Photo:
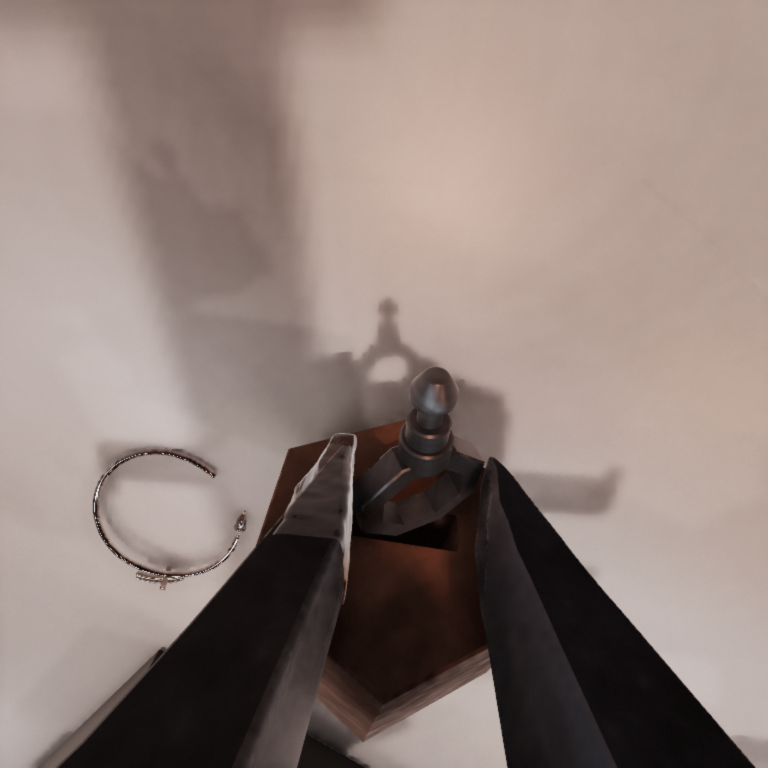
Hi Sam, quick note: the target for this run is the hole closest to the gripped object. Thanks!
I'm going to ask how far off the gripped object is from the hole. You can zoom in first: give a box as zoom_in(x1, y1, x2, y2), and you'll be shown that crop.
zoom_in(200, 260, 570, 630)
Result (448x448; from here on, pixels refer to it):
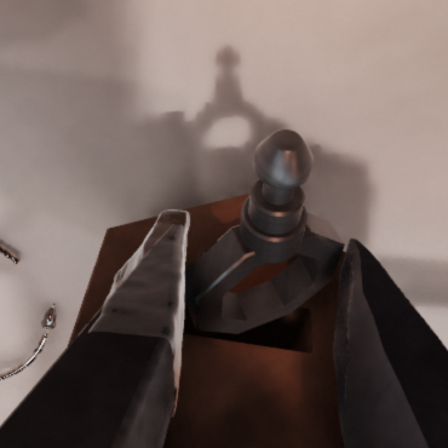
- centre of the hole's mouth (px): [238, 319]
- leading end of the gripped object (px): [257, 311]
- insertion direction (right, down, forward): [-0.13, 0.74, 0.66]
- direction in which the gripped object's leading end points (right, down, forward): [-0.03, 0.69, 0.72]
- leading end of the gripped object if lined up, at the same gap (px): [245, 293]
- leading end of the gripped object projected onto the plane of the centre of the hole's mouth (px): [249, 336]
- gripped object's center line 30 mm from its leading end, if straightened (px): [306, 165]

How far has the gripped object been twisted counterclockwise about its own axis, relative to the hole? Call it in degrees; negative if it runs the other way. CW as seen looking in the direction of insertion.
28

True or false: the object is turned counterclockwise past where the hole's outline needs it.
True

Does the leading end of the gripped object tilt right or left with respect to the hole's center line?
right

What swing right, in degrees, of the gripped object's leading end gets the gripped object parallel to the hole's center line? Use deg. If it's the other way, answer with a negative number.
-4

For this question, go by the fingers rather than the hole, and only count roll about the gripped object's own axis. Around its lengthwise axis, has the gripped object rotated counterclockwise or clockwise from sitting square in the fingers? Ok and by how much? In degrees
counterclockwise, 26°

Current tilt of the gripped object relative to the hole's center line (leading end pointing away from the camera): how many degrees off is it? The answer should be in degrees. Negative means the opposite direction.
7

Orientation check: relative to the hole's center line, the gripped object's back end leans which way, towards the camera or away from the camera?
towards

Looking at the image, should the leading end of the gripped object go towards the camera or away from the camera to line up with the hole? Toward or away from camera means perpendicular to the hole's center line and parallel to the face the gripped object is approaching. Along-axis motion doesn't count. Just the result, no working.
away

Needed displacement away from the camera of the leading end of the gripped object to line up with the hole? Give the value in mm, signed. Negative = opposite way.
2.2

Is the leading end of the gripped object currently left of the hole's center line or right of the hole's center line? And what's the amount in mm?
right, 2.5 mm

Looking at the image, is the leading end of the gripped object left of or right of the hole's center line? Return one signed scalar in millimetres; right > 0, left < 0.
2.5

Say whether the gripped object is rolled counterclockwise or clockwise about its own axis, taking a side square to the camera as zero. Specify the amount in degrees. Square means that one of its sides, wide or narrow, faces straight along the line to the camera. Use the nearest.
counterclockwise, 34°
